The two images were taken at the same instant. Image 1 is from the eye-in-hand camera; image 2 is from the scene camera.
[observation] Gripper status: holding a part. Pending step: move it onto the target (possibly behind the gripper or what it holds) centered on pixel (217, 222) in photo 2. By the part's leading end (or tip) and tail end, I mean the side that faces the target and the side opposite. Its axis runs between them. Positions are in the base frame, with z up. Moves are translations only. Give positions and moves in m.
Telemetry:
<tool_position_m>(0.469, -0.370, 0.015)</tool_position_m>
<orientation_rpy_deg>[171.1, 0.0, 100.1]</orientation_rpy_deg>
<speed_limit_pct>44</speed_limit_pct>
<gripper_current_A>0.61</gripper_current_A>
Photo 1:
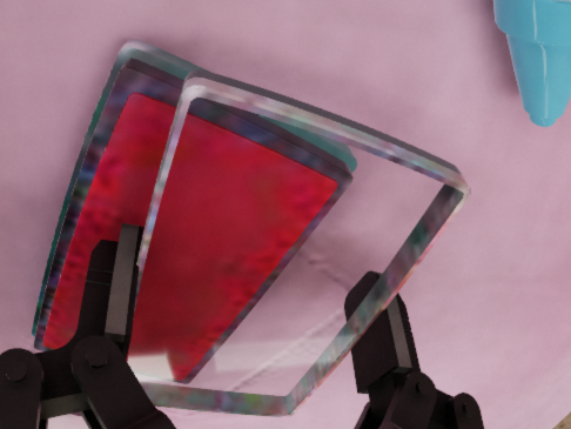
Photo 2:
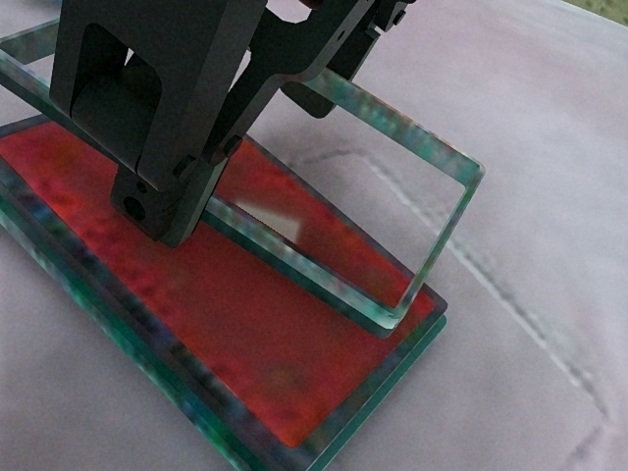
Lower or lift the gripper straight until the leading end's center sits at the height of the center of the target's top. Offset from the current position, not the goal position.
(0.000, 0.000, -0.009)
